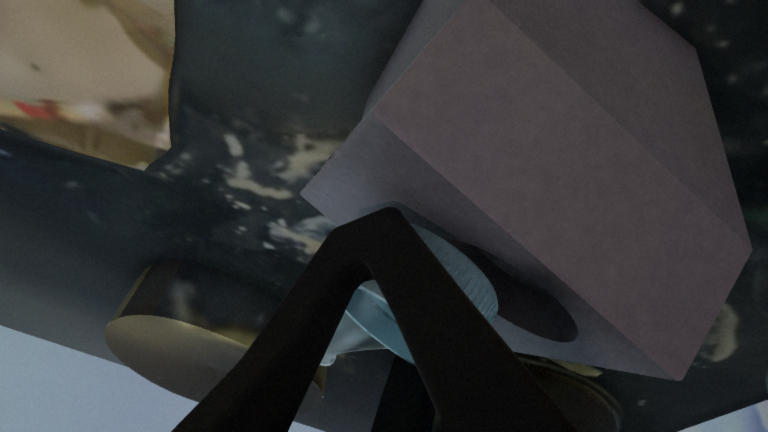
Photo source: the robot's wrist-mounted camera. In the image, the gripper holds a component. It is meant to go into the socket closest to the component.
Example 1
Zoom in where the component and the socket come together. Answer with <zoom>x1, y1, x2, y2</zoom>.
<zoom>250, 22, 660, 432</zoom>
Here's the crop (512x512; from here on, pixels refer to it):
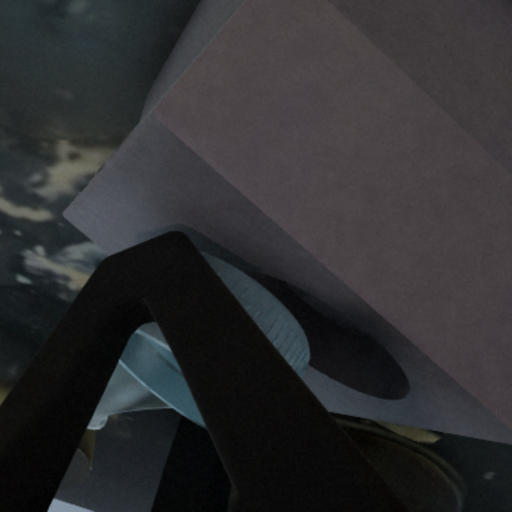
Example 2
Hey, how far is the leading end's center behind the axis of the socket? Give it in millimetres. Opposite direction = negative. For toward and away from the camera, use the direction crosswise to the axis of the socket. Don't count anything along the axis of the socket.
-0.9
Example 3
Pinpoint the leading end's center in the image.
(232, 306)
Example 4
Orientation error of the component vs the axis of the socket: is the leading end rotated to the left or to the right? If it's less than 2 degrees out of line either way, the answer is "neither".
neither
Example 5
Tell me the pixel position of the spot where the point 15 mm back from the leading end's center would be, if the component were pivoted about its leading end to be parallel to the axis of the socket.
(178, 380)
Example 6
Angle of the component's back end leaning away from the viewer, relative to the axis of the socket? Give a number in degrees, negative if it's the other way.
-6
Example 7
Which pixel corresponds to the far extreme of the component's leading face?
(219, 333)
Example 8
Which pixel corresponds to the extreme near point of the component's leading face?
(248, 273)
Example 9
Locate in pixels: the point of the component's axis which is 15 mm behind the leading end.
(180, 379)
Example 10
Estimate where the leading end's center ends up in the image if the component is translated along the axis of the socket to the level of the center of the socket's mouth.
(246, 287)
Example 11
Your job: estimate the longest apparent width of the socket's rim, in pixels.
213 px
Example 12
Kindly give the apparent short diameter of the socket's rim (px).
61 px
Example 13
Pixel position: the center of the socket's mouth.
(314, 336)
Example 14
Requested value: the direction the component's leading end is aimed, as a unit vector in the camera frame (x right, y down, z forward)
[0.58, -0.73, 0.37]
